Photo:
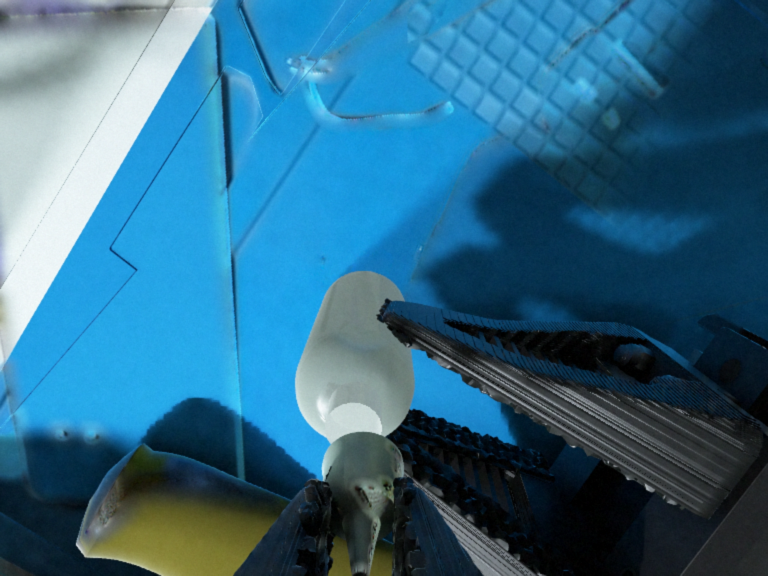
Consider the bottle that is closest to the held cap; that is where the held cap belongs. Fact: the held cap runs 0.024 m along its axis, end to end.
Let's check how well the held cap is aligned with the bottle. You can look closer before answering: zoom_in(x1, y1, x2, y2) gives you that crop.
zoom_in(280, 296, 560, 576)
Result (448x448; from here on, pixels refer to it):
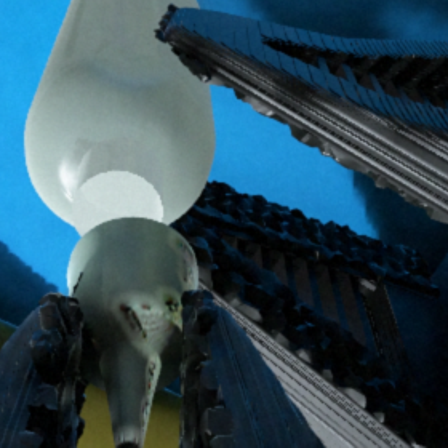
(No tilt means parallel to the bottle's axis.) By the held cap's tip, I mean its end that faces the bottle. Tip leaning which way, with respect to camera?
Toward the camera.
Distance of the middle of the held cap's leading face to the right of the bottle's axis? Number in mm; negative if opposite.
+2.4
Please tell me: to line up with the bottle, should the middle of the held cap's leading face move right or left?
left
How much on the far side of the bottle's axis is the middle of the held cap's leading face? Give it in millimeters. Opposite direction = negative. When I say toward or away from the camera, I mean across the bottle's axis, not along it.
+4.4
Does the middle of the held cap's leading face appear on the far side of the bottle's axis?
yes
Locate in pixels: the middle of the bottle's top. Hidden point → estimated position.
(117, 212)
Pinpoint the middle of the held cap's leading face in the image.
(133, 269)
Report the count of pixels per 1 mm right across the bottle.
8.5
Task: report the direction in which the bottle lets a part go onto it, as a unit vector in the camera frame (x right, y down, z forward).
[0.00, -0.26, 0.96]
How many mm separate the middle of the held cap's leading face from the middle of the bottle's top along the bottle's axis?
4.8 mm
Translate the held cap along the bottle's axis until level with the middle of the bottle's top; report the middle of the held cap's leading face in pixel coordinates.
(134, 247)
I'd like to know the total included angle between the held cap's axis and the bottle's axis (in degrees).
8°
